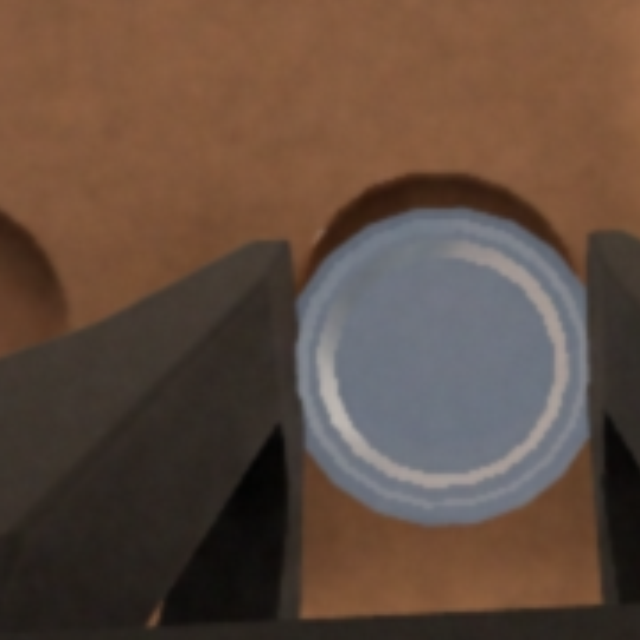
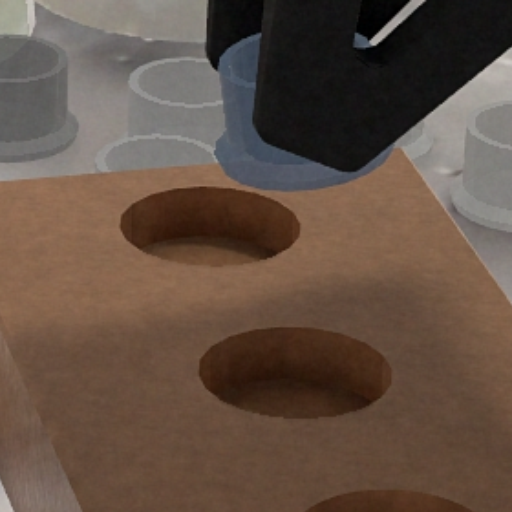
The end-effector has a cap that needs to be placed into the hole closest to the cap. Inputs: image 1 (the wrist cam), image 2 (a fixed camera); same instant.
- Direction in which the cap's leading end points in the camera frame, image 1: [-0.10, 0.03, 0.99]
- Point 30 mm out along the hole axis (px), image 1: (423, 356)
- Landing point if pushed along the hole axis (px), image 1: (456, 323)
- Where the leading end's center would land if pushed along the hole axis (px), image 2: (297, 365)
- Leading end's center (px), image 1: (445, 366)
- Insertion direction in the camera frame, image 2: [-0.04, 0.87, 0.49]
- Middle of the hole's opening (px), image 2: (295, 371)
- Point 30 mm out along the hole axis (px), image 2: (304, 160)
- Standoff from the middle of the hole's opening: 30.3 mm

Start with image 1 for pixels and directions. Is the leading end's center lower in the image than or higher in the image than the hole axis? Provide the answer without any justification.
Lower

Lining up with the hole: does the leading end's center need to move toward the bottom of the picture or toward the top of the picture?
Up
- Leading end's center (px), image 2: (306, 151)
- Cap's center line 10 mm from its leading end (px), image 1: (443, 363)

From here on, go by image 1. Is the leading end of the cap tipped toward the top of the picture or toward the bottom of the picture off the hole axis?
Down

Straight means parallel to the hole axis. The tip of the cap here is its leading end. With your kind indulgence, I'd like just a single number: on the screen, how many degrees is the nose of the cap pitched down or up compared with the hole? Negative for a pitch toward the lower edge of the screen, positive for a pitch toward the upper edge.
-8°
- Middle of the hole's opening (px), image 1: (438, 315)
